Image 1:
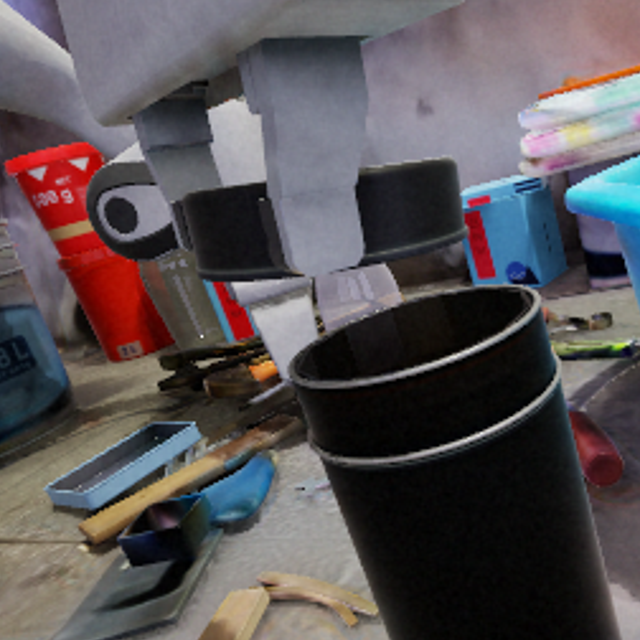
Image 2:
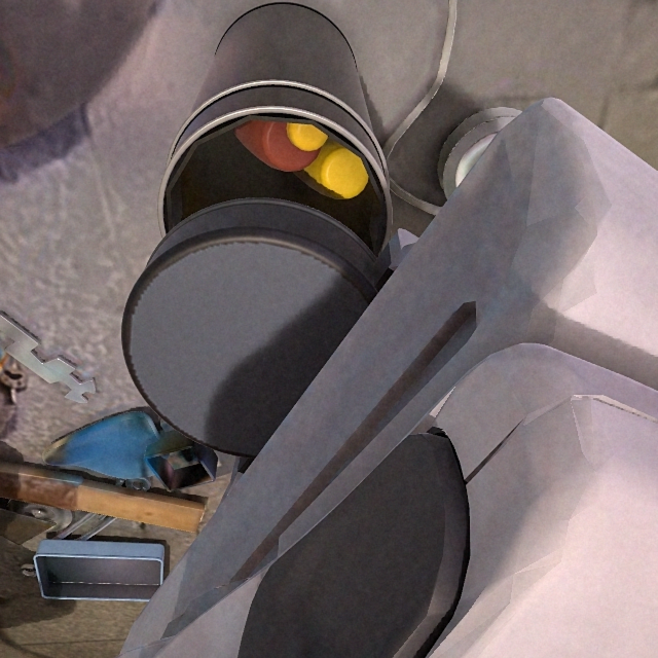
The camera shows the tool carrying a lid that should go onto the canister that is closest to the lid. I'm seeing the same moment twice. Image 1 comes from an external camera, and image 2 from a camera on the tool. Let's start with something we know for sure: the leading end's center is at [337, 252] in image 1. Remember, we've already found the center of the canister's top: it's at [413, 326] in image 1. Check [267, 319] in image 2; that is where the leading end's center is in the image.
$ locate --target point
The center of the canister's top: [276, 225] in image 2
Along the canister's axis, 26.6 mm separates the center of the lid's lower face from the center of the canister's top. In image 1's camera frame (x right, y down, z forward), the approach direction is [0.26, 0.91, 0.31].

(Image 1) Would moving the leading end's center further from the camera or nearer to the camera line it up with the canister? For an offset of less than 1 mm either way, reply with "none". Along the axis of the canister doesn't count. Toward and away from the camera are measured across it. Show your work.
Image 1: leading end at [337, 252], canister at [413, 326]
Image 2: leading end at [267, 319], canister at [276, 225]
Let g be the gap along the axis, d the offset away from image 1's camera, and s the offset to the right in image 1
s ≈ -15.3 mm
In image 1 it looks 29.0 mm out along the axis: 0.97 g + 0.26 d + 0.01 s = 29.0
In image 2 it looks -1.1 mm across the axis (right is positive): -0.78 d - 0.62 s = -1.1
Solving: g = 26.4 mm, d = 13.6 mm
Final answer: Nearer
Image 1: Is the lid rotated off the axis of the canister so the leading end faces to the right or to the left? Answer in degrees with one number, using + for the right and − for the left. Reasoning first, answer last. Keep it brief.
Leading end at [337, 252]
10 mm back along its center line: [331, 219]
If it were straight, that would be at [327, 220]
The difference has a component of 4.4 px to the right
At about 3.29 px/mm, that's 4.4 / 3.29 = 1.3 mm
Its rear end leans asin(1.3 / 10) = 7° that way, so its leading end points to the left
Final answer: -7
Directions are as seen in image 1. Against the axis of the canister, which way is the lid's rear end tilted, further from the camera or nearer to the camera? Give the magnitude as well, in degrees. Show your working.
If it were straight, the lid would be seen about 83° from end-on
It's seen about 83° from end-on
Its rear end leans 83 - 83 = 0°
Final answer: 0°
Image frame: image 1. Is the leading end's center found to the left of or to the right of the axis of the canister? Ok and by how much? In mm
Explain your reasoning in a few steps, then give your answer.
Leading end at [337, 252], canister at [413, 326]
Gap along the axis ≈ 26.6 mm
Pushed straight on, it lands at [363, 330]
Its miss has a component of 48.7 px to the left
Scale that way ≈ 3.18 px/mm
Offset = 48.7 / 3.18 = 15.3 mm
Final answer: Left, 15.3 mm
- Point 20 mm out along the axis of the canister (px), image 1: [394, 264]
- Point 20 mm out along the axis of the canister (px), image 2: [274, 255]
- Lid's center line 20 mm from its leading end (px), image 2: [259, 353]
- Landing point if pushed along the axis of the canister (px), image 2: [270, 275]
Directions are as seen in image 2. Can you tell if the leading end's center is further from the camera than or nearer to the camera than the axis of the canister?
Further
